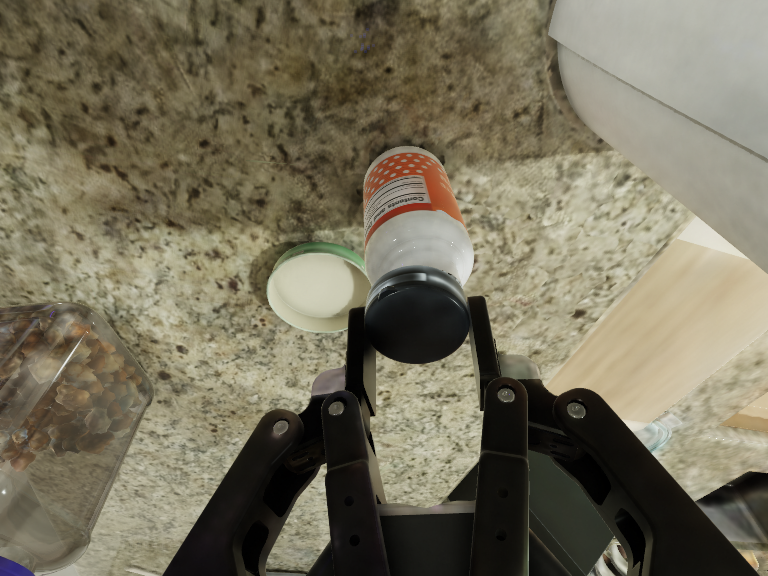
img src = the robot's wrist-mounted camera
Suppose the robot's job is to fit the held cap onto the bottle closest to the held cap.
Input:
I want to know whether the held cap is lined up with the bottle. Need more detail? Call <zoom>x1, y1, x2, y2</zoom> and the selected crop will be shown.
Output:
<zoom>300, 210, 500, 410</zoom>
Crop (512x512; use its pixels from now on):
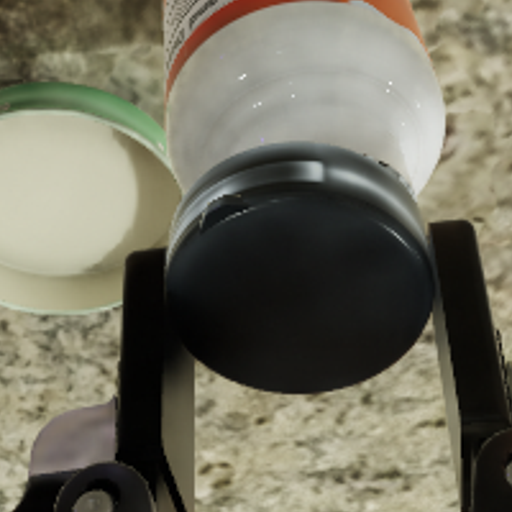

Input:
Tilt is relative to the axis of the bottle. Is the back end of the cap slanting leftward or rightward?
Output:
It slants leftward.

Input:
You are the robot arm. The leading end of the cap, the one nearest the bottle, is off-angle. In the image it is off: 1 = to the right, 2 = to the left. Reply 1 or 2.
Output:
1

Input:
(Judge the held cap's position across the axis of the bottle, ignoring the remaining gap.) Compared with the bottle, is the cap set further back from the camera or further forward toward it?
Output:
Further forward

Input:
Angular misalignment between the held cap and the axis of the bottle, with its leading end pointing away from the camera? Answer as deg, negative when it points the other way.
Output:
5

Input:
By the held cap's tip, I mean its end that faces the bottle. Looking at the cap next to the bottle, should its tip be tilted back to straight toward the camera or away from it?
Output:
Its tip should be tilted back toward the camera.

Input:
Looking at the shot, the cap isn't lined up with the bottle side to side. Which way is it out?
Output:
Left

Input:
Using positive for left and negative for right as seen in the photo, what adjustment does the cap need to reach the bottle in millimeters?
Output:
-5 mm
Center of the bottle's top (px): (322, 226)
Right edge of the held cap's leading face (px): (425, 230)
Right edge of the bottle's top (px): (419, 210)
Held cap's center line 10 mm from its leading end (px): (297, 287)
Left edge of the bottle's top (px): (225, 242)
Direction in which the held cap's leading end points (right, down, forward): [0.04, -0.60, 0.80]
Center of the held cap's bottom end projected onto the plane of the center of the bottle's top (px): (292, 221)
